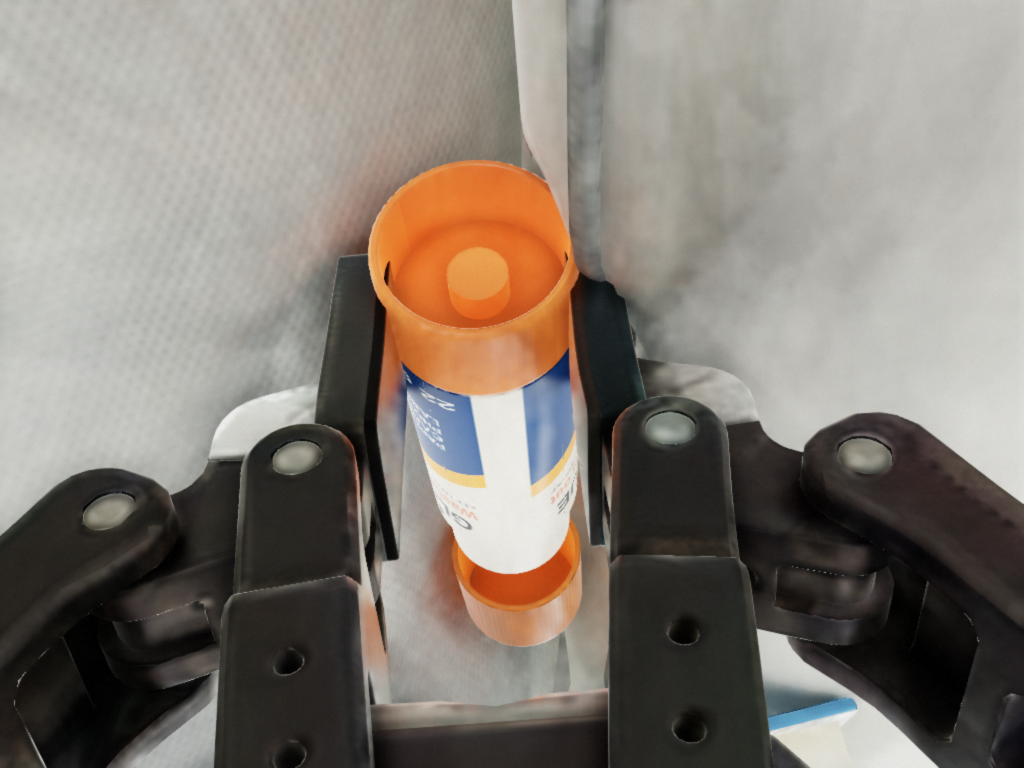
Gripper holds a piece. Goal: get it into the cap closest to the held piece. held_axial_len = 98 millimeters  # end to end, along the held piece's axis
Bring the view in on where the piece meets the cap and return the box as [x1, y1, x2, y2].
[230, 220, 690, 680]
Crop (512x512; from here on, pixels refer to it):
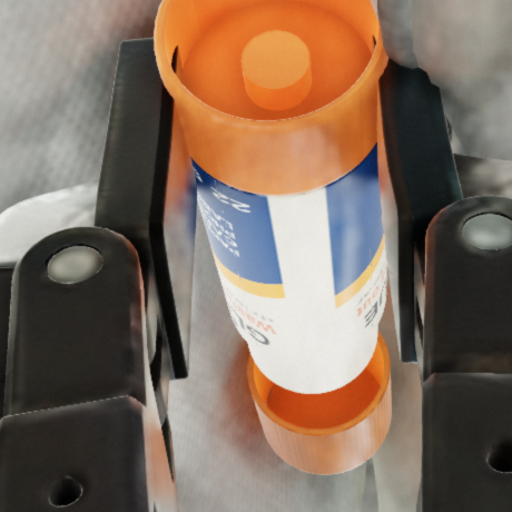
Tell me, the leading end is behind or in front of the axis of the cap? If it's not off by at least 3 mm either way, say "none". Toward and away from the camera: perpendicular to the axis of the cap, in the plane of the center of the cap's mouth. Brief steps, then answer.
Leading end at [312, 330], cap at [318, 366]
Gap along the axis ≈ 12.7 mm
Pushed straight in, it lands at [317, 358]
Its miss has a component of 7.8 px away from the viewer
Scale that way ≈ 4.95 px/mm
Offset = 7.8 / 4.95 = 1.6 mm
Answer: none
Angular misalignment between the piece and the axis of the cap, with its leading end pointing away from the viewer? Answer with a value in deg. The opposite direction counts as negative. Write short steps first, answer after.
If it were straight, the piece would be seen about 25° from end-on
It's seen about 20° from end-on
Its rear end leans 25 - 20 = 5° toward the viewer, so its leading end points away from the viewer
Answer: 5
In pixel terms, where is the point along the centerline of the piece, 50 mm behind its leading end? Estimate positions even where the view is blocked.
[296, 210]
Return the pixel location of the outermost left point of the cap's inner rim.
[253, 377]
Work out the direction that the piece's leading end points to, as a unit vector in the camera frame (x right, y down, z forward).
[0.05, 0.45, 0.89]
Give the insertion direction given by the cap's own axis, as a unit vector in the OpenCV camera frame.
[0.07, 0.51, 0.86]
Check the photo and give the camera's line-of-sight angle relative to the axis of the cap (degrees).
23 deg
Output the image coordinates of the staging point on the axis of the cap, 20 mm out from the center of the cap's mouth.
[311, 321]
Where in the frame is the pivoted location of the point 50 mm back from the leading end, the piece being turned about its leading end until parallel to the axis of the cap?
[288, 188]
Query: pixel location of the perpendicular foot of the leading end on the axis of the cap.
[313, 338]
